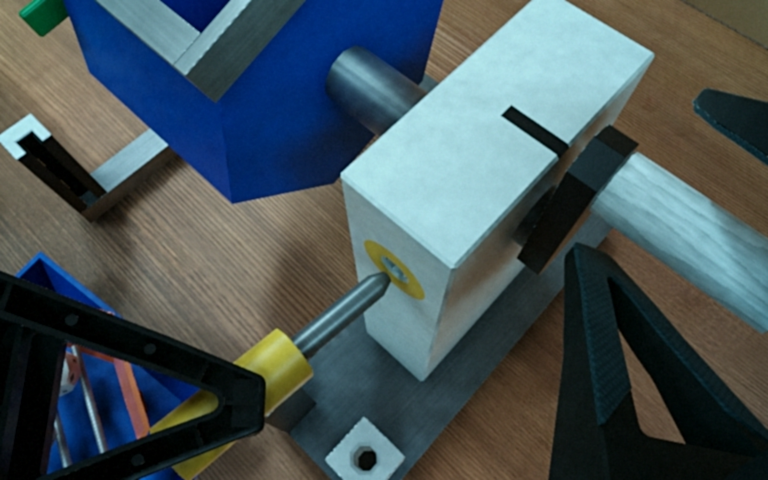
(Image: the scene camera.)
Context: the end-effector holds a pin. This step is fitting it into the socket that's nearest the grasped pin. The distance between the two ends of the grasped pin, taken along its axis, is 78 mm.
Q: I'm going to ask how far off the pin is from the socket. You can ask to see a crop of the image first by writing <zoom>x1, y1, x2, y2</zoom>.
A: <zoom>320, 250, 440, 370</zoom>
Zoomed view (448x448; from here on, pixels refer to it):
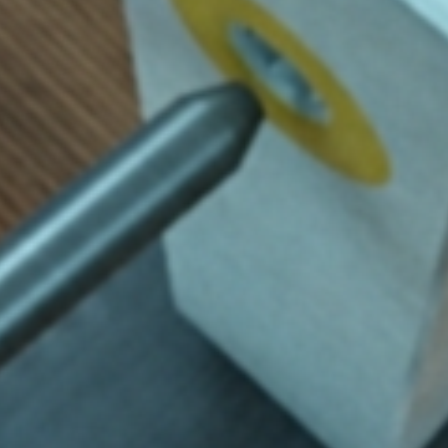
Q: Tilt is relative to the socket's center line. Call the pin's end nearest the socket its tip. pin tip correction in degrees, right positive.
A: -6
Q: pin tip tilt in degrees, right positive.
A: 6
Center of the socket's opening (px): (275, 74)
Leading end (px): (251, 98)
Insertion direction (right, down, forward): [0.67, -0.68, 0.29]
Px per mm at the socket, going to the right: 11.9
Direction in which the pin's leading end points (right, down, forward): [0.73, -0.58, 0.36]
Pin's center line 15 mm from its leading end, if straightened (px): (128, 226)
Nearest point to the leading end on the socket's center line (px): (252, 98)
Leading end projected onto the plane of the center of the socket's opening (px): (274, 74)
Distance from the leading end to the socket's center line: 0.2 mm
